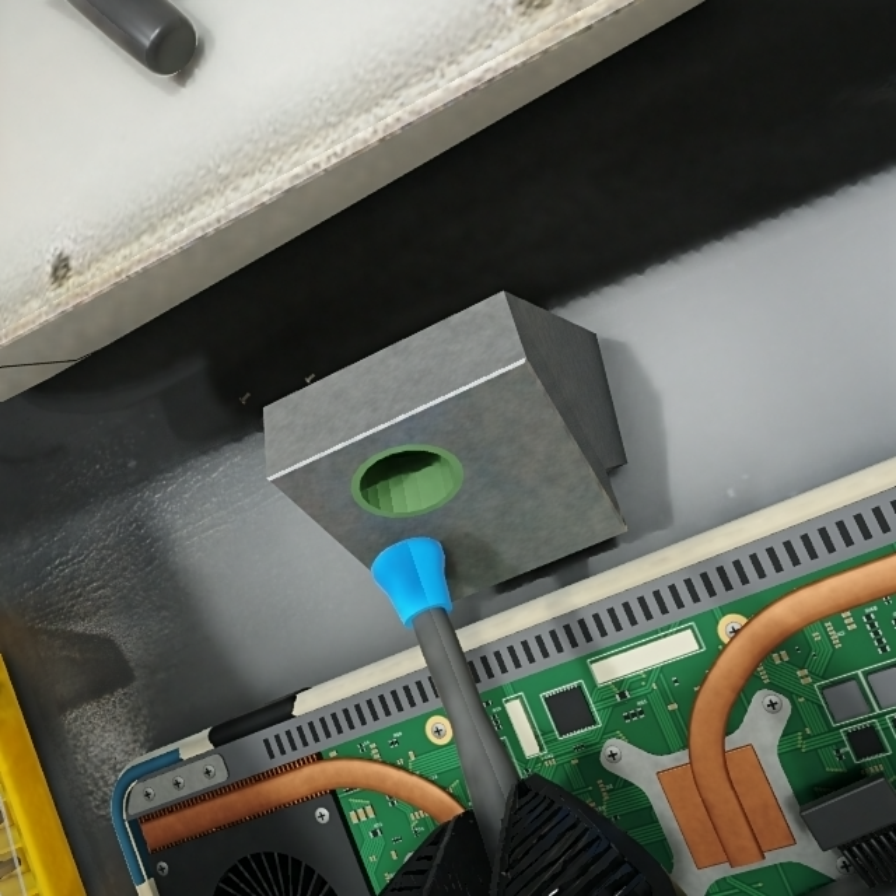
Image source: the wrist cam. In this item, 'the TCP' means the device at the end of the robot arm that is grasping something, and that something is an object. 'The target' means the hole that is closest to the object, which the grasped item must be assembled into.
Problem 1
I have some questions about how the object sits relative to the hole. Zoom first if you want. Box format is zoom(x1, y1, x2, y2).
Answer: zoom(180, 320, 720, 860)
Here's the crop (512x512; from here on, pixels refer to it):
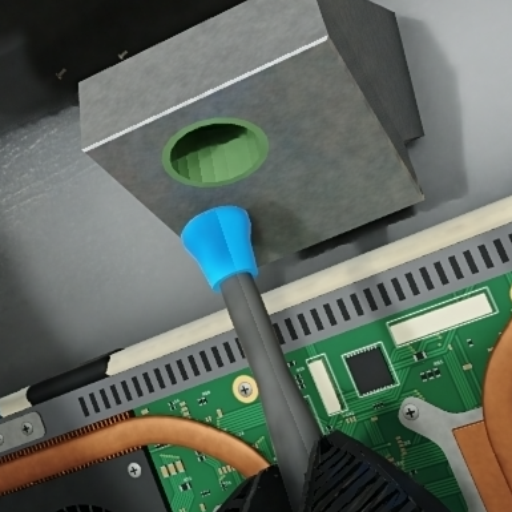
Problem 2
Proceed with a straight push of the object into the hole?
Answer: Not yet. Swing the object's back end 10.5° to the left and 9.9° nearer to the camera, pivoting on its leading end. Shift the object 3.0 mm to the right and 11.4 mm nearer to the camera. Then guide it straight in.
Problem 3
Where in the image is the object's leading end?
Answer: [212, 222]
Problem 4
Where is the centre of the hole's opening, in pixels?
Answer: [215, 153]
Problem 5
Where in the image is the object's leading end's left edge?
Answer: [179, 234]
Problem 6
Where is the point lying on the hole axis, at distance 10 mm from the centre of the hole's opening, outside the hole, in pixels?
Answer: [223, 193]
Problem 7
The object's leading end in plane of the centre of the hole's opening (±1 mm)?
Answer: no
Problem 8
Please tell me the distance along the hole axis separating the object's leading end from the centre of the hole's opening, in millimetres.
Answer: 8.3 mm
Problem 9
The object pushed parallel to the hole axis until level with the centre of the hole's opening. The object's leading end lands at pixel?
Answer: [207, 189]
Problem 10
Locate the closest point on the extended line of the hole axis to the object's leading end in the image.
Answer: [221, 186]
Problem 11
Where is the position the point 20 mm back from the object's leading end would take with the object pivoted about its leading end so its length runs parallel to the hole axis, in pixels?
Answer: [227, 308]
